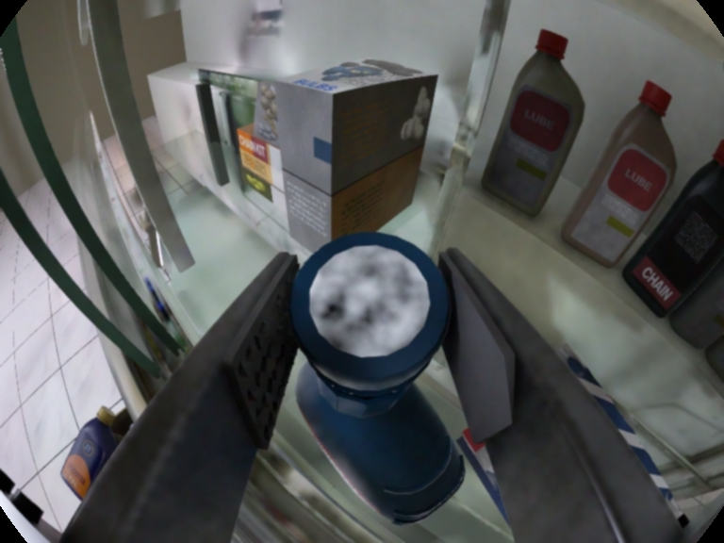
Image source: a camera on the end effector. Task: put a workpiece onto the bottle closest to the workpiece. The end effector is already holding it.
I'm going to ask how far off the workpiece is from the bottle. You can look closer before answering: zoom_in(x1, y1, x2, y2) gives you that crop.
zoom_in(200, 240, 470, 510)
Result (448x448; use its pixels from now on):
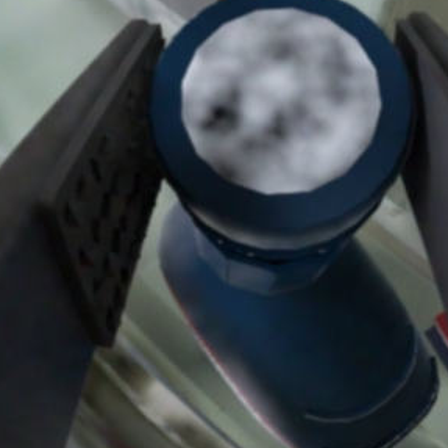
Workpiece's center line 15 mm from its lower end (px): (280, 118)
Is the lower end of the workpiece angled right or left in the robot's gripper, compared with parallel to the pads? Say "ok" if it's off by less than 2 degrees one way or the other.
ok
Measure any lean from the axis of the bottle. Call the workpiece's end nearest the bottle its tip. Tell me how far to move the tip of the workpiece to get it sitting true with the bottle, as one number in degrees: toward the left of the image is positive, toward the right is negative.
3°
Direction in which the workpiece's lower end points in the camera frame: [0.02, 0.46, 0.89]
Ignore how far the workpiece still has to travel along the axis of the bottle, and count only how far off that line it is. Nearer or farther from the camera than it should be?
farther
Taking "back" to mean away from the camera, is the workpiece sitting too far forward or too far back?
too far back
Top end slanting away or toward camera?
toward
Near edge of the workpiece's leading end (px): (260, 258)
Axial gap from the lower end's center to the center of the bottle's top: 9.7 mm
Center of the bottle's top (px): (276, 184)
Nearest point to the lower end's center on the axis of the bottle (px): (280, 161)
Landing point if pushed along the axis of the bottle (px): (276, 169)
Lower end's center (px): (280, 146)
